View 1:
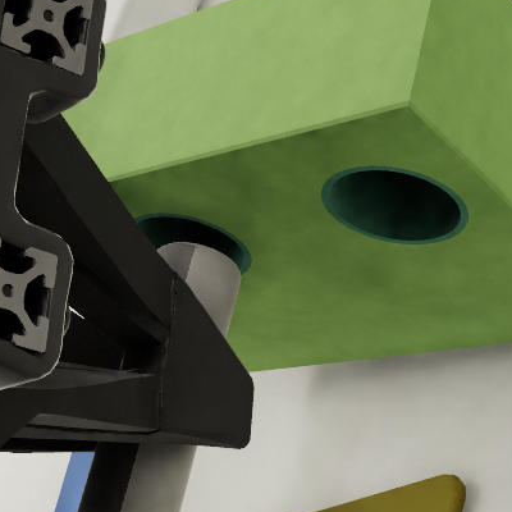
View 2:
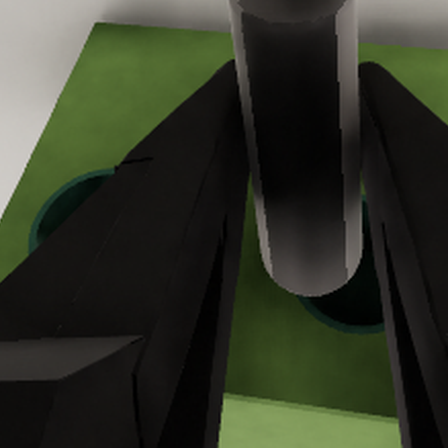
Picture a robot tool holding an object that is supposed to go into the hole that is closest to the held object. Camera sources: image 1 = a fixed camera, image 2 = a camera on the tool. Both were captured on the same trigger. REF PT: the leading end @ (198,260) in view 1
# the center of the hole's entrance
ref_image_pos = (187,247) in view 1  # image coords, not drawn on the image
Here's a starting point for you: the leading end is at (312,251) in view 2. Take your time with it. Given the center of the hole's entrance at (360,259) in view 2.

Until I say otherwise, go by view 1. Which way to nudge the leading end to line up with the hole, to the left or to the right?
left
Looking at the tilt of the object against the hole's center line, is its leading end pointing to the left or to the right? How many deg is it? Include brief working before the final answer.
Leading end at (198,260)
30 mm back along its center line: (155,416)
If it were straight, that would be at (155,416)
The difference has a component of 0.3 px to the left
At about 6.01 px/mm, that's 0.3 / 6.01 = 0.0 mm
Its back end leans asin(0.0 / 30) = 0° that way
Answer: 0 degrees
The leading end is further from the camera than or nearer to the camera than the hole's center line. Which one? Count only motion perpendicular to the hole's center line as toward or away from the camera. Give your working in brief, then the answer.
View 1: leading end at (198,260), hole at (187,247)
View 2: leading end at (312,251), hole at (360,259)
Let g be the gap along the axis, d the offset away from view 1's camera, and s the offset to the right in view 1
s ≈ 2.6 mm
In view 1 it looks 1.7 mm out along the axis: 0.89 g + 0.45 d = 1.7
In view 2 it looks -7.6 mm across the axis (right is positive): 0.83 d - 0.56 s = -7.6
Solving: g = 5.7 mm, d = -7.4 mm
Answer: nearer
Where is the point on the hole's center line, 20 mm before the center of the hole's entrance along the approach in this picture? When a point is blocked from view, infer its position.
(159,345)
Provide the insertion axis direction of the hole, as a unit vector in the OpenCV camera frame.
[0.25, -0.86, 0.44]
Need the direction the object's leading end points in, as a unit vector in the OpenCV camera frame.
[0.25, -0.86, 0.44]
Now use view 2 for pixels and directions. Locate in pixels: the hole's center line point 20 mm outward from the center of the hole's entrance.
(358,184)
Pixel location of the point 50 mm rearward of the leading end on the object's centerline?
(294,26)
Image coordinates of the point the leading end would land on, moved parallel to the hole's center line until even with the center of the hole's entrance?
(314,271)
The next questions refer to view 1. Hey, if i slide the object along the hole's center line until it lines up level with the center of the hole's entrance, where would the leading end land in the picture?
(206,233)
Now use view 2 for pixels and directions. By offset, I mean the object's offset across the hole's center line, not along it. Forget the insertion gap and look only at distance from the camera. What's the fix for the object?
Move it away from the camera.
